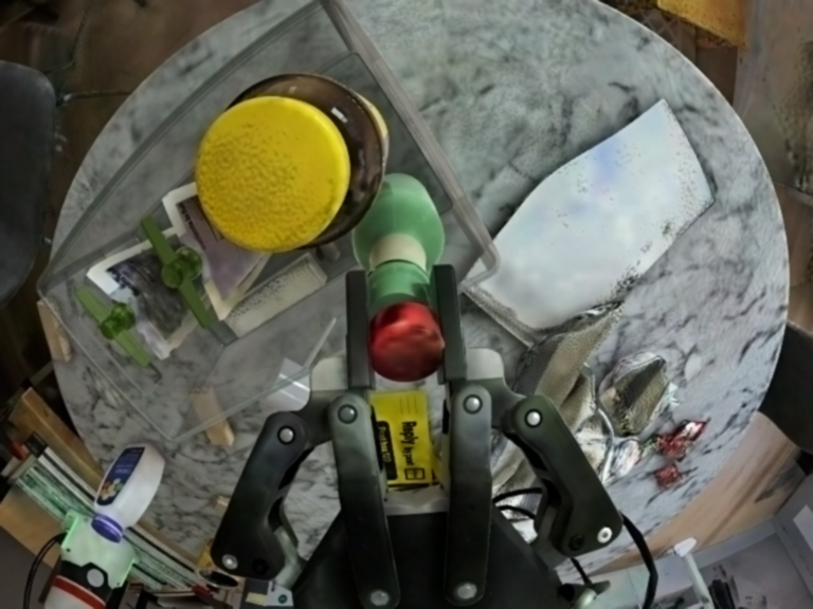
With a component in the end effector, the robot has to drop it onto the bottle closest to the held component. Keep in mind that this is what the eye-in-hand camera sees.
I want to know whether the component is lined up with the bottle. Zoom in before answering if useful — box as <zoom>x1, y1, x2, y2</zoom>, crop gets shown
<zoom>320, 250, 480, 410</zoom>
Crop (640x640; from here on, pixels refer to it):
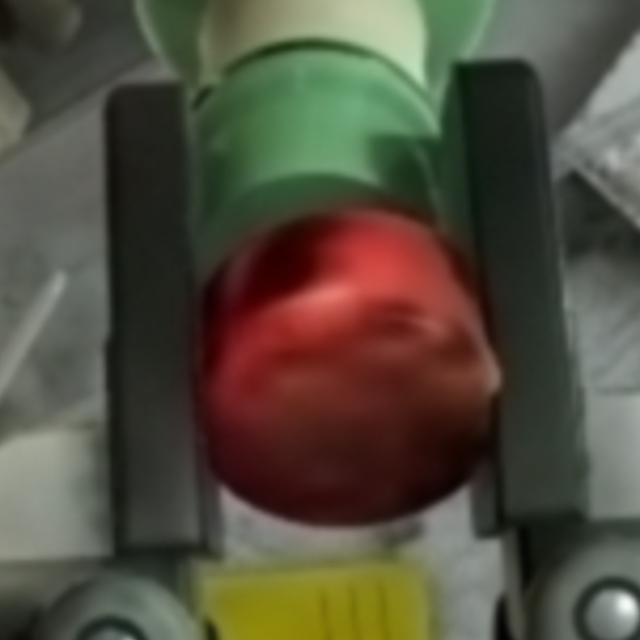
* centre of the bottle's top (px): (314, 288)
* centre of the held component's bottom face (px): (341, 322)
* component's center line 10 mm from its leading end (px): (346, 407)
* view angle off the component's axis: 41°
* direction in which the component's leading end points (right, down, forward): [-0.04, -0.61, 0.79]
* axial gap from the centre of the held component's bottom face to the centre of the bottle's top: 2.8 mm
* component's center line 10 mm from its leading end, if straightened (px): (344, 389)
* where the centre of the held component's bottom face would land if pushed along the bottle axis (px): (340, 304)

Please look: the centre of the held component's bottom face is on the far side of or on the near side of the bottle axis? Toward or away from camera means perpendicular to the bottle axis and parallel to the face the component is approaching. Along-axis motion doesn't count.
far side

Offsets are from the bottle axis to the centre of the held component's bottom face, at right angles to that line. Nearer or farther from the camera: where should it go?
nearer

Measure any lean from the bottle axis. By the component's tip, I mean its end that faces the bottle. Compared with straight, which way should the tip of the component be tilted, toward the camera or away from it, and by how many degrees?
Away from the camera, 10°

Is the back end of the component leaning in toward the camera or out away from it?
away
